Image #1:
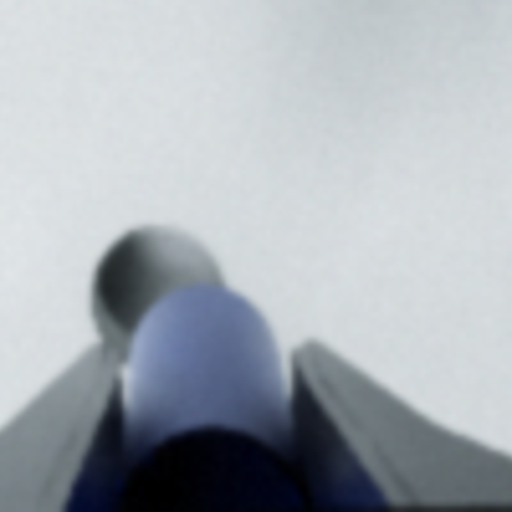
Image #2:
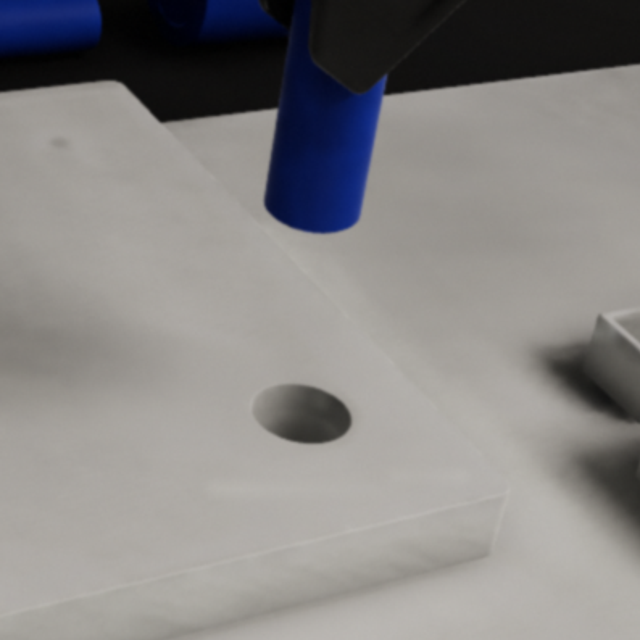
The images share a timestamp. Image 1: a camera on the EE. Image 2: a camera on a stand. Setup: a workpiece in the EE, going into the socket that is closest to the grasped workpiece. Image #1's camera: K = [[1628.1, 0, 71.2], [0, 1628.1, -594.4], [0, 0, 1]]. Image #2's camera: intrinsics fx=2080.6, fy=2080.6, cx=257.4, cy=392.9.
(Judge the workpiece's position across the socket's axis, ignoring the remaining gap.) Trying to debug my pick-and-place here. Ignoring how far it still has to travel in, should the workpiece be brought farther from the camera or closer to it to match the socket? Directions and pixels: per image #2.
Closer
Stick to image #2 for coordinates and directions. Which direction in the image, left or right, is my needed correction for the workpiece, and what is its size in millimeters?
Right, 5 mm
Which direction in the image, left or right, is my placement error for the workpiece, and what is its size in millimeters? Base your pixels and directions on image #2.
Left, 5 mm
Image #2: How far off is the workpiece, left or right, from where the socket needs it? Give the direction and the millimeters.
5 mm left
